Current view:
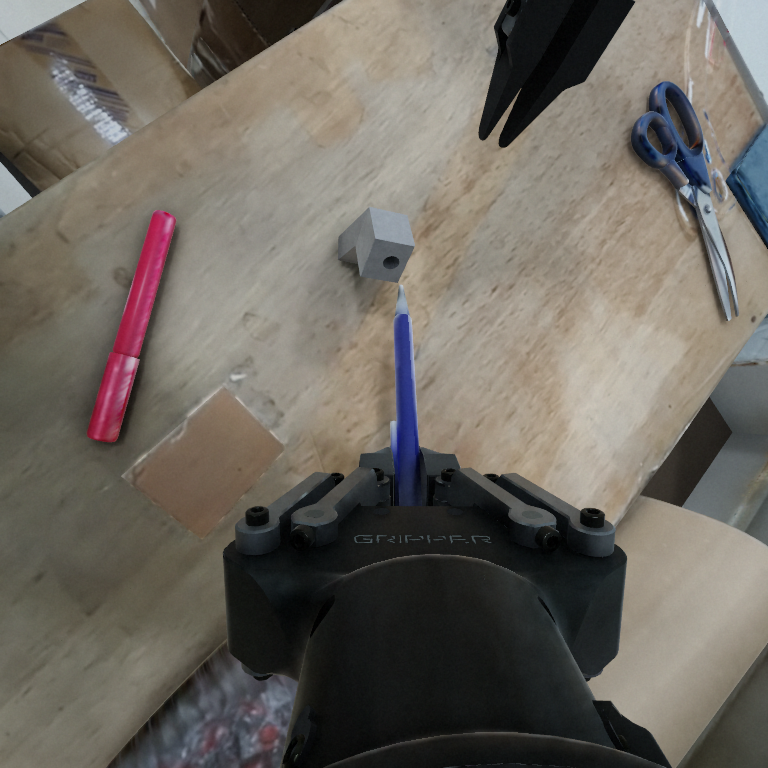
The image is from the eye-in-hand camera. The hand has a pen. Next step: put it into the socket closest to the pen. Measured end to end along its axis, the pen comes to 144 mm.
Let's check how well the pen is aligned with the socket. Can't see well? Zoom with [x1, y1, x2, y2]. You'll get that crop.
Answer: [350, 220, 470, 340]
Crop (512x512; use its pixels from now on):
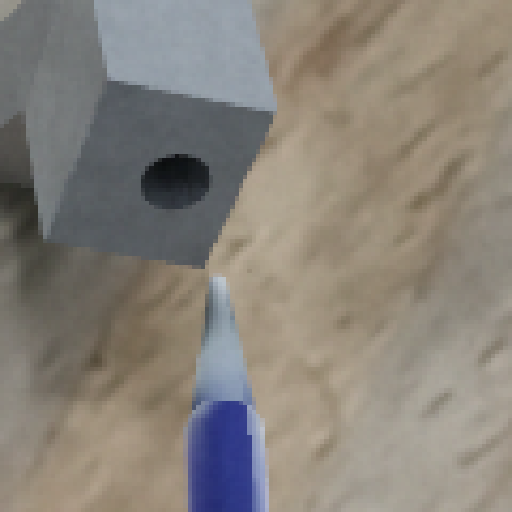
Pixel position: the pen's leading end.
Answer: (217, 281)
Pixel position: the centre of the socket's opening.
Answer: (175, 182)
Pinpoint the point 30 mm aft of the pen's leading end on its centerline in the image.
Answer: (226, 464)
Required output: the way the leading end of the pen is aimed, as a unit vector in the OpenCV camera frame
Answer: [-0.02, -0.84, 0.55]
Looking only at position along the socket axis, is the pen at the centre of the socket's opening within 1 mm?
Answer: No
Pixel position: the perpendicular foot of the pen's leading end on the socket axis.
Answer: (202, 312)
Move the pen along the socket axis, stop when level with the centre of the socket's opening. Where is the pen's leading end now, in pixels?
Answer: (189, 151)
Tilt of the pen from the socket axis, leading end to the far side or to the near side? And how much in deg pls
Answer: Near side, 2°
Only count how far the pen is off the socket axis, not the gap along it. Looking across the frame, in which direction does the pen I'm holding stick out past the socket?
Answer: To the right.
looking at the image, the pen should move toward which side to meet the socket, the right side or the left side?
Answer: the left side
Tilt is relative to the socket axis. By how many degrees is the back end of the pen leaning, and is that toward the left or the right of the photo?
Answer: 7°, toward the left.
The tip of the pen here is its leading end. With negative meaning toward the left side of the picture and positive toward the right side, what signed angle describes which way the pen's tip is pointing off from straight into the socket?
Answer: +7°
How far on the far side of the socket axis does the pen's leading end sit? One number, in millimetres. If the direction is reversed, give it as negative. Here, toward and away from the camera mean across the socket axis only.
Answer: -4.8
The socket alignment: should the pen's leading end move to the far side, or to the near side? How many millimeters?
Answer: Far side, 4.8 mm
